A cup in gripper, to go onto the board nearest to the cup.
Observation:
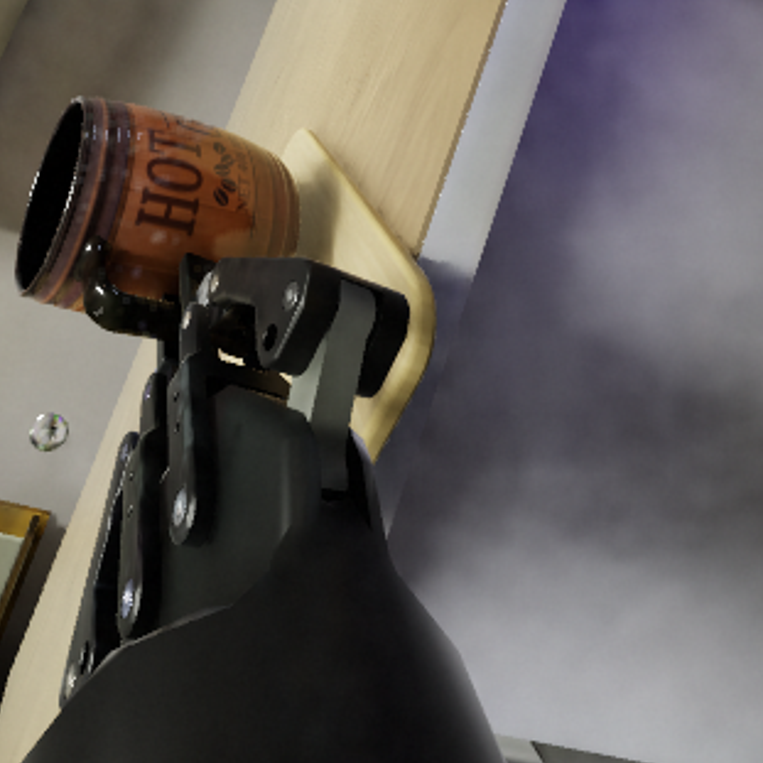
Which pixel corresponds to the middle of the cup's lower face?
(250, 232)
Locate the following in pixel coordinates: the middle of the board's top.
(279, 290)
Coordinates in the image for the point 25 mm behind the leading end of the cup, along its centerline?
(209, 222)
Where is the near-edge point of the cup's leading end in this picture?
(300, 243)
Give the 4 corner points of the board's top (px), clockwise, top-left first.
(298, 119), (435, 304), (239, 661), (221, 285)
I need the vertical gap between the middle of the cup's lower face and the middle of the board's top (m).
0.032
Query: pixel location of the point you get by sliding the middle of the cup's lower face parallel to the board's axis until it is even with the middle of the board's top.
(304, 252)
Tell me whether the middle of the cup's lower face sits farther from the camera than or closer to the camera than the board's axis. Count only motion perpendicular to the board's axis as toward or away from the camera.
closer
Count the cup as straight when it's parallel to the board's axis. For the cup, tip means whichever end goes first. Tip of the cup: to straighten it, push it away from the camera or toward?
Toward
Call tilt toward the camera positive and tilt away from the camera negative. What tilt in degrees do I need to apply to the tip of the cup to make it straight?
+20°
